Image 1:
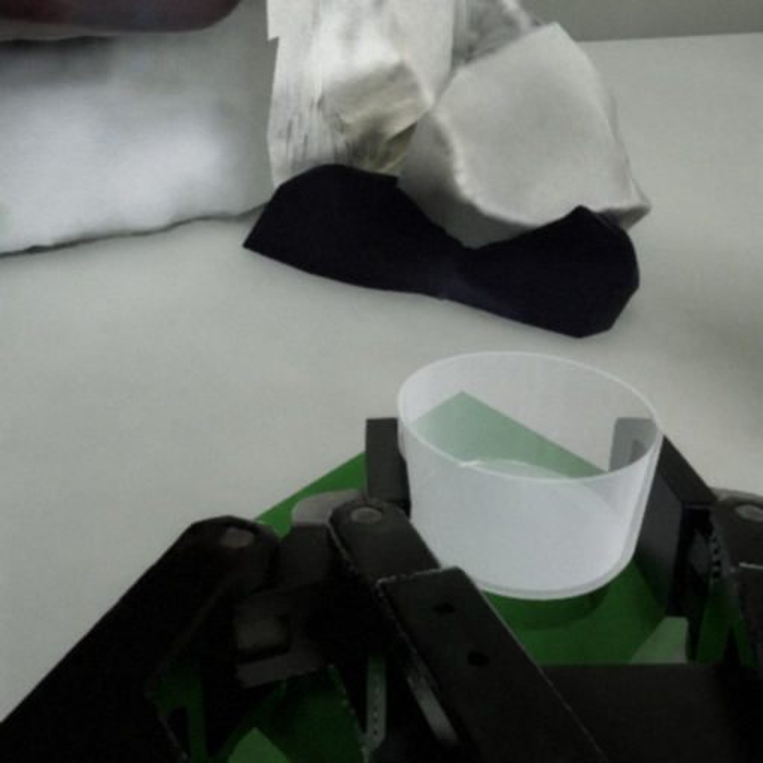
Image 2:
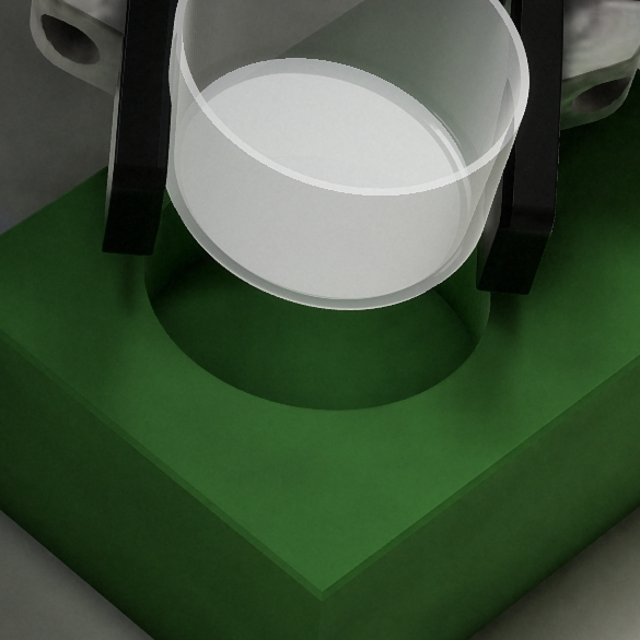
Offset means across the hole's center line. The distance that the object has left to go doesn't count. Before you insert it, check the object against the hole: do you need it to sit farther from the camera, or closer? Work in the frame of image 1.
Farther
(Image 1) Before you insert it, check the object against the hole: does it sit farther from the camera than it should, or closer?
Closer
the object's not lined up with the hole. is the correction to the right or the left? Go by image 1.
to the left
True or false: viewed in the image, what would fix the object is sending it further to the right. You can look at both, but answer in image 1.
False
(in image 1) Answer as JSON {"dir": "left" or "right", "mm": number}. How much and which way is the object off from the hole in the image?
{"dir": "right", "mm": 2.4}
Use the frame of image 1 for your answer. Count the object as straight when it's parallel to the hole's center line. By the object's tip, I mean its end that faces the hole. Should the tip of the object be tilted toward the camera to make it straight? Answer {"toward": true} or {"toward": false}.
{"toward": false}
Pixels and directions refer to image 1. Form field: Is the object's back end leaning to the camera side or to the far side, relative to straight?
The back end leans 4° to the far side.
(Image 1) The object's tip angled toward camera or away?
toward
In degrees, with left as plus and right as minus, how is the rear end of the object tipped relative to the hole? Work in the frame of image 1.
+6°
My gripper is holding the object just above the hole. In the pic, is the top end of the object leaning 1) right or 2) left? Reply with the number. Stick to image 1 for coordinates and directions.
2
